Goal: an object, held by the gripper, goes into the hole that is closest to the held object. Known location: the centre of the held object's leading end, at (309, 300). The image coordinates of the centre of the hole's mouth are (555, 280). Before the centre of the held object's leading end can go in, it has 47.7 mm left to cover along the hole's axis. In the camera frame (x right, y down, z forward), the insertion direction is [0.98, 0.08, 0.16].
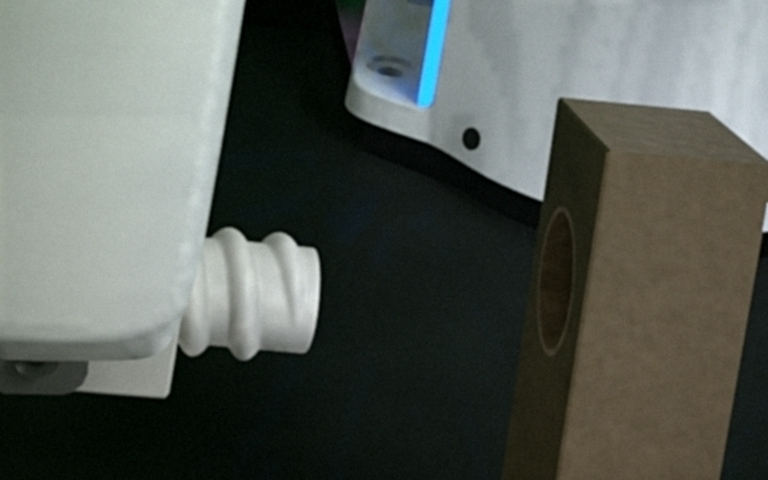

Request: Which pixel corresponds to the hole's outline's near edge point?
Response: (572, 281)
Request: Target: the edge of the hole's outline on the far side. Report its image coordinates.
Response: (539, 280)
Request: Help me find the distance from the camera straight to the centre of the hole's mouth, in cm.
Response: 43.6 cm
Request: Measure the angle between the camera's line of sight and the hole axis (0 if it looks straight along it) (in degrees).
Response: 76 degrees
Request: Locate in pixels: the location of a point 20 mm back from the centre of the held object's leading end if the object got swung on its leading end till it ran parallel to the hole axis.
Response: (202, 292)
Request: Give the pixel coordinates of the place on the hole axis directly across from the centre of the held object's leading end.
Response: (310, 260)
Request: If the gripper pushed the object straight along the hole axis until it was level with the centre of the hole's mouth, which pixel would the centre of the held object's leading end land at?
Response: (556, 320)
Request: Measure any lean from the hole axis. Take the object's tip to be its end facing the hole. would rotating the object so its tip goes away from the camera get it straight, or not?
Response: no
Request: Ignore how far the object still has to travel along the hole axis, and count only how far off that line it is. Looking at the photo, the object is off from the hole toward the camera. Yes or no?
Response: Yes
